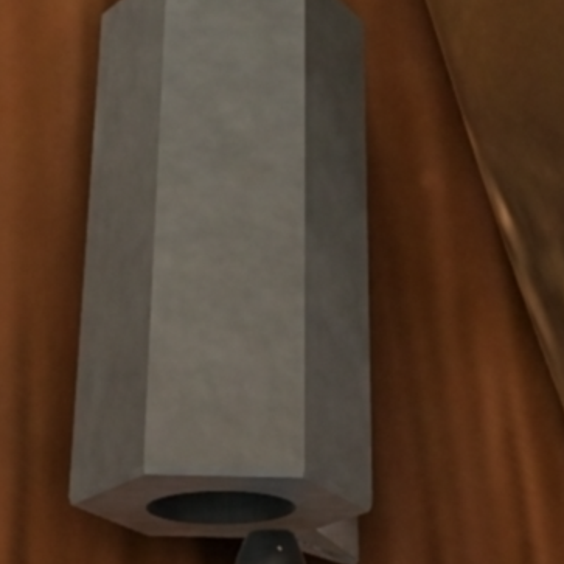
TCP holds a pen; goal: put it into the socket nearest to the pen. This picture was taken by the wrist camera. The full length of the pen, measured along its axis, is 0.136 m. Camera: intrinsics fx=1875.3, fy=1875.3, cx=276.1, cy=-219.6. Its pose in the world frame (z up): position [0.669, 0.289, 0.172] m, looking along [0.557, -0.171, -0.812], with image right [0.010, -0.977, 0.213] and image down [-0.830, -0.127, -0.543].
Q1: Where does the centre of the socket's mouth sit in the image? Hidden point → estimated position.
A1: (220, 508)
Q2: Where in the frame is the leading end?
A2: (271, 528)
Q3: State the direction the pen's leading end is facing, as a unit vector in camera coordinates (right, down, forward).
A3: [0.01, -0.94, 0.35]
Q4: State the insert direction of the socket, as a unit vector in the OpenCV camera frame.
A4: [0.01, -0.83, 0.56]
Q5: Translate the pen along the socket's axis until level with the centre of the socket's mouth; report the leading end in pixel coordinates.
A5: (271, 513)
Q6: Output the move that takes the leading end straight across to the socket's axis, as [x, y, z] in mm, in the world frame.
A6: [0.0, 4.2, 0.8]
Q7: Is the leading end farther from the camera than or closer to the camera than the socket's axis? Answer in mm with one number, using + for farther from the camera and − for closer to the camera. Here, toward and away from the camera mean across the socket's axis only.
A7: 1.6
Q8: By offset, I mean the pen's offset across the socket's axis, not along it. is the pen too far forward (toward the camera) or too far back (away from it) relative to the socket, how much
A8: too far back, 1.6 mm
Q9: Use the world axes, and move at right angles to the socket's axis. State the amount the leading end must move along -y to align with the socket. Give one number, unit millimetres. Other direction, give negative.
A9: -4.2
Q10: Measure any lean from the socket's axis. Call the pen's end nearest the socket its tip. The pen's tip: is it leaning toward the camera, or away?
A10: toward
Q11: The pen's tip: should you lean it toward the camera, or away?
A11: away
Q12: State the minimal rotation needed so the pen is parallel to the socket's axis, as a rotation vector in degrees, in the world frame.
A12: [0, 13, -3]
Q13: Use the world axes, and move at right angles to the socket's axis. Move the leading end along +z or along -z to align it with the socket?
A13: +z
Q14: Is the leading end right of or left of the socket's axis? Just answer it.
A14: Right
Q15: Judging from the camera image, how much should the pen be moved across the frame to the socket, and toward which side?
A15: 4.0 mm toward the left
